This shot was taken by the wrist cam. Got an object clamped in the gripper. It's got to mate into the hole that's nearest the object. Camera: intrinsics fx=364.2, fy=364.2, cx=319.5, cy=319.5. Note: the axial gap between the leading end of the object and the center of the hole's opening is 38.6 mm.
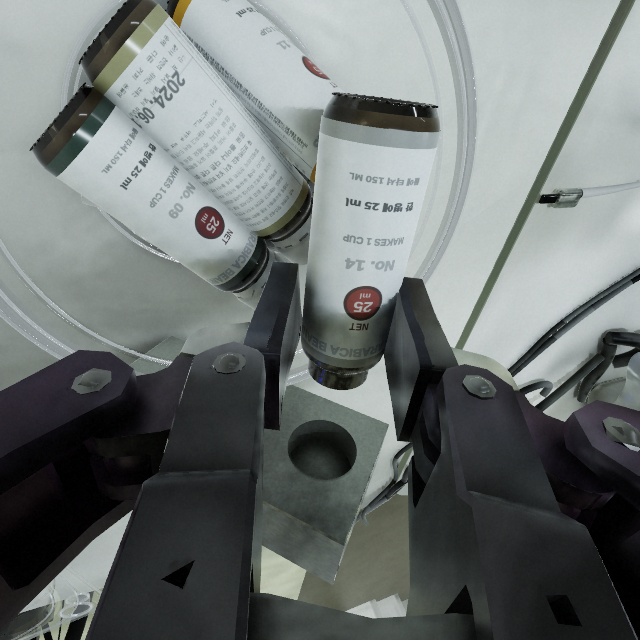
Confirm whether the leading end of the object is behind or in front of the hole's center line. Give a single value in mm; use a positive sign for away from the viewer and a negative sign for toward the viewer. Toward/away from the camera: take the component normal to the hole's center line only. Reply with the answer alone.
0.0

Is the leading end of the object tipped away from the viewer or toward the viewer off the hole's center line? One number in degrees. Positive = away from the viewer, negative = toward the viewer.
-1

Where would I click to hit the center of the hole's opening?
(322, 447)

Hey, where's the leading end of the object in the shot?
(337, 368)

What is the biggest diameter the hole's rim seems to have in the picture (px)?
70

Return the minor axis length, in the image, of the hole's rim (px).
59

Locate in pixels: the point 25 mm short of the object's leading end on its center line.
(350, 297)

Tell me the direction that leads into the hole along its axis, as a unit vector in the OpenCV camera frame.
[-0.10, 0.82, 0.57]

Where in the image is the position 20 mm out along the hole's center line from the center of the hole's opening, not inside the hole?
(328, 410)

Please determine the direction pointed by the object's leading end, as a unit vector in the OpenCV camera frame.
[-0.10, 0.83, 0.55]

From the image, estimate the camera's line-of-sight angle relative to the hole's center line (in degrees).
37

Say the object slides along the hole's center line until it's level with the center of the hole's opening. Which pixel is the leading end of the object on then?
(323, 447)

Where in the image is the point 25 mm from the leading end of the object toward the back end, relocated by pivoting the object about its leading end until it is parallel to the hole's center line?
(350, 298)
